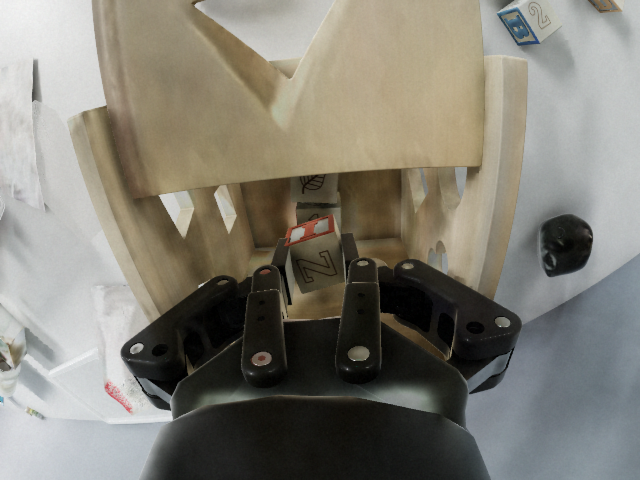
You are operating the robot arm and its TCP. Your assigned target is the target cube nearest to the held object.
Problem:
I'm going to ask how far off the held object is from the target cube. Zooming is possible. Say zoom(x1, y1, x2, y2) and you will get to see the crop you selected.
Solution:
zoom(260, 190, 380, 310)
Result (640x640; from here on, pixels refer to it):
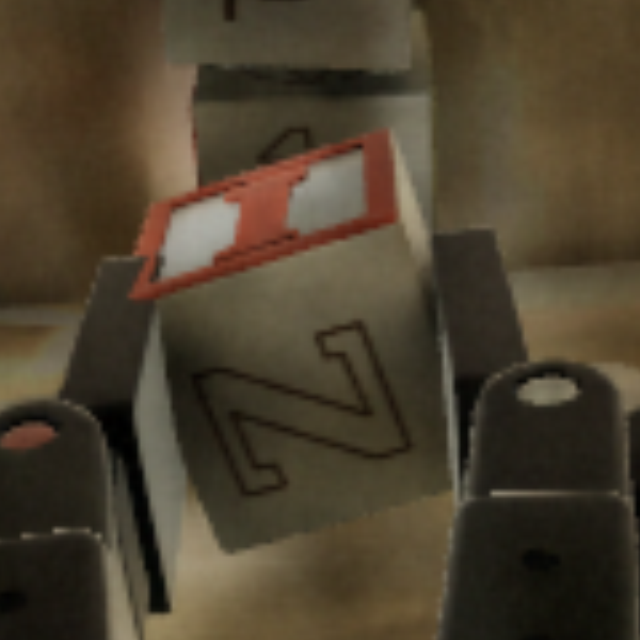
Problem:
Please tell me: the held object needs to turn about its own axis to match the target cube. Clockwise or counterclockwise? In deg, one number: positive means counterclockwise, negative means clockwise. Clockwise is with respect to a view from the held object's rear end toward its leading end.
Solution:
-16
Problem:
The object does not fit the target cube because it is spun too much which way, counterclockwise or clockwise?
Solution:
counterclockwise
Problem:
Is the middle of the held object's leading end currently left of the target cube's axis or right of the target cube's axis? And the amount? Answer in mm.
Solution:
0.1 mm left
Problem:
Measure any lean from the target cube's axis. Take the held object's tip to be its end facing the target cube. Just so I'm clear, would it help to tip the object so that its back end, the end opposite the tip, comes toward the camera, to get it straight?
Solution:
No
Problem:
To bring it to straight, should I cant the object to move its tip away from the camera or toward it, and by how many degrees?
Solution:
Tip toward the camera, 8°
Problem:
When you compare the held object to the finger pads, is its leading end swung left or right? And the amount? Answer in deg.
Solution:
0°
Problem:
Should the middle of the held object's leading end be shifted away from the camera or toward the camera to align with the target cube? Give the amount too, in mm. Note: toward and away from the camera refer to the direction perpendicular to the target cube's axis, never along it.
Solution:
0.3 mm toward
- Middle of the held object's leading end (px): (311, 282)
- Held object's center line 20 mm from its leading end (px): (309, 355)
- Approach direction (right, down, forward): [0.03, -0.50, 0.86]
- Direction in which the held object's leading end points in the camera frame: [0.01, -0.38, 0.92]
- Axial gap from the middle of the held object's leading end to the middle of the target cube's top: 18.6 mm
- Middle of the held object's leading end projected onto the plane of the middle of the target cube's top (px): (316, 207)
